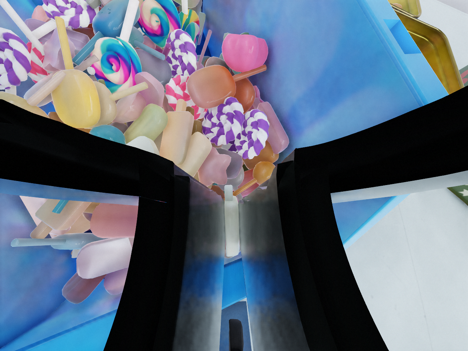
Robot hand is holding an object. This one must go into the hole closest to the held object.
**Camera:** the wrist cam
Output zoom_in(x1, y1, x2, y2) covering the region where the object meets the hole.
zoom_in(120, 61, 410, 351)
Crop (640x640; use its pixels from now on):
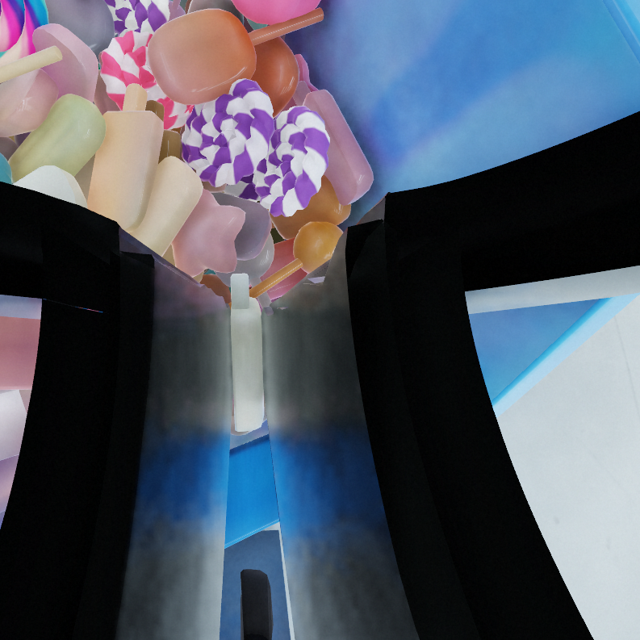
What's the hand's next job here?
Swing the object's tail end 2 degrees away from the viewer, pivoting on its leading end. Shift the object 9.7 mm toward the viewer. Then push it straight in.
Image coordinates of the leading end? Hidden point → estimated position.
(248, 418)
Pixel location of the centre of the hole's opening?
(256, 605)
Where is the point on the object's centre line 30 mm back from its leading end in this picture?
(244, 287)
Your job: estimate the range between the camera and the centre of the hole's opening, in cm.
10.9 cm
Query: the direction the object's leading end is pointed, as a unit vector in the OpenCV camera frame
[0.02, 0.97, 0.24]
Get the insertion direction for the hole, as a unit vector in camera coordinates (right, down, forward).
[0.03, 0.98, 0.21]
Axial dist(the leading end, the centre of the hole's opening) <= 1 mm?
No
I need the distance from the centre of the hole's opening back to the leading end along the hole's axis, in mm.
37.8 mm
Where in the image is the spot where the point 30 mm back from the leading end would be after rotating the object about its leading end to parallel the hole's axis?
(243, 285)
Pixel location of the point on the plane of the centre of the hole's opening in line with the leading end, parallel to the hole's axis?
(254, 559)
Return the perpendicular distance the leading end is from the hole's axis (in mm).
9.7 mm
